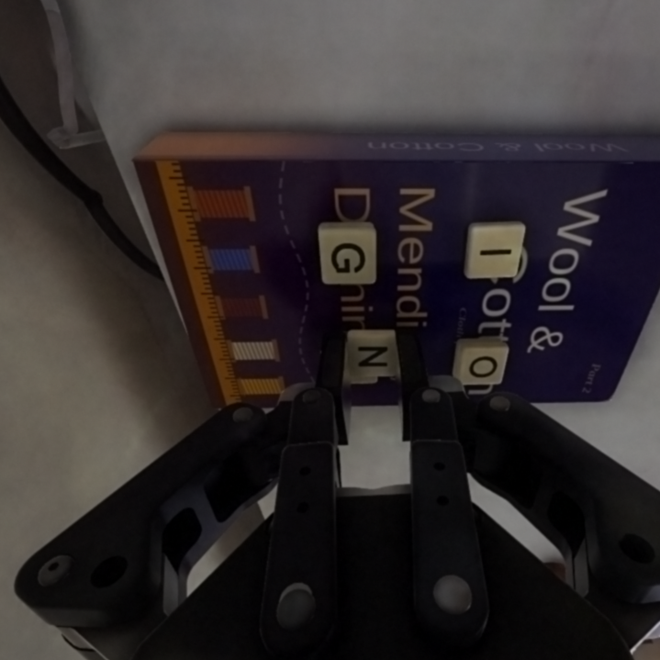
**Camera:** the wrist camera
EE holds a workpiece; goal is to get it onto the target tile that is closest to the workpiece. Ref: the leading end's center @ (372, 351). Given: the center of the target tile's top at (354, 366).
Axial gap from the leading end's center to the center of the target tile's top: 6.7 mm
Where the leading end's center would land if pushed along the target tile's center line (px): (372, 342)
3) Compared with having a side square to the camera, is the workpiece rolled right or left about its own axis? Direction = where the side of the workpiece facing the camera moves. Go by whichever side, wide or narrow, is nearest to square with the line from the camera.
Right
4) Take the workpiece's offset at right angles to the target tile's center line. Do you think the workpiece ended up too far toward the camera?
Yes
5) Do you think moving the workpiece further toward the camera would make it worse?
Yes
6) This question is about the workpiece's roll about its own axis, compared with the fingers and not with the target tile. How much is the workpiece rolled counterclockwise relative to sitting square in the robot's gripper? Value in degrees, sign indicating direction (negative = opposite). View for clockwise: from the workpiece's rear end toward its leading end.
-3
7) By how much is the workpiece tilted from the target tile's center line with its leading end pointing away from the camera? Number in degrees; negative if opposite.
1
